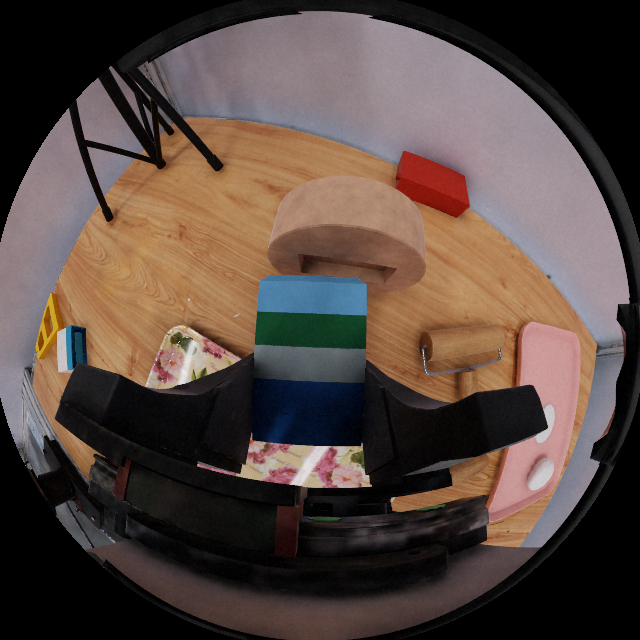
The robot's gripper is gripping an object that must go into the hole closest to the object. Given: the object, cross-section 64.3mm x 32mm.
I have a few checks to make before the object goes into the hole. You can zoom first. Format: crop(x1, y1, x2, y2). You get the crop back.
crop(160, 170, 440, 450)
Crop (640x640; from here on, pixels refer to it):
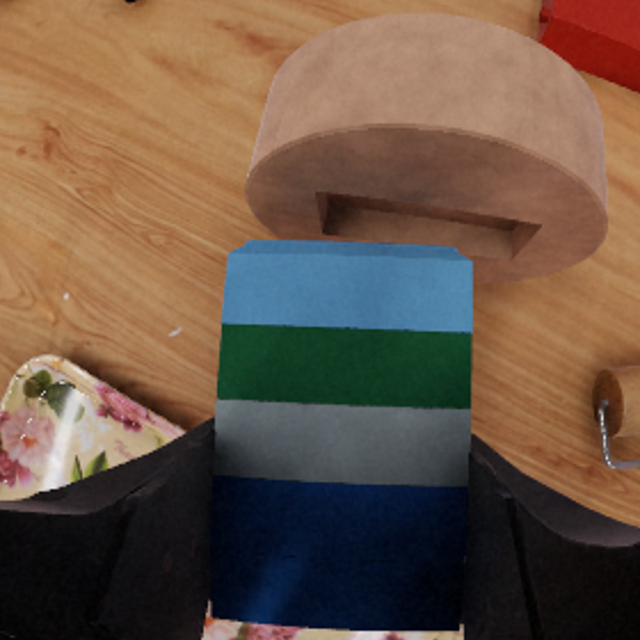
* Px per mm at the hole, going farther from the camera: 1.3
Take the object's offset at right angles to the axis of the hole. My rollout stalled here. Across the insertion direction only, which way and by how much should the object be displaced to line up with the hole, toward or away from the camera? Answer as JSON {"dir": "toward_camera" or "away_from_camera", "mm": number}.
{"dir": "away_from_camera", "mm": 6.2}
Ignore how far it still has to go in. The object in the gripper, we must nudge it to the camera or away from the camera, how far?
Away from the camera, 6.2 mm.
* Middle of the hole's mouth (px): (424, 228)
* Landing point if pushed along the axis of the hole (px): (358, 211)
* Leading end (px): (351, 257)
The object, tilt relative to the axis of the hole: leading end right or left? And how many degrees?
Left, 5°
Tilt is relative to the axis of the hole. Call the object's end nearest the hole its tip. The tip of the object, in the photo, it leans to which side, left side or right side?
left
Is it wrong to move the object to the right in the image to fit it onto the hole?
No
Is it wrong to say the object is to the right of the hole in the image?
Yes
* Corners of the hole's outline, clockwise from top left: (315, 191), (542, 225), (511, 261), (322, 234)
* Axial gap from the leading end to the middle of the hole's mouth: 14.7 mm
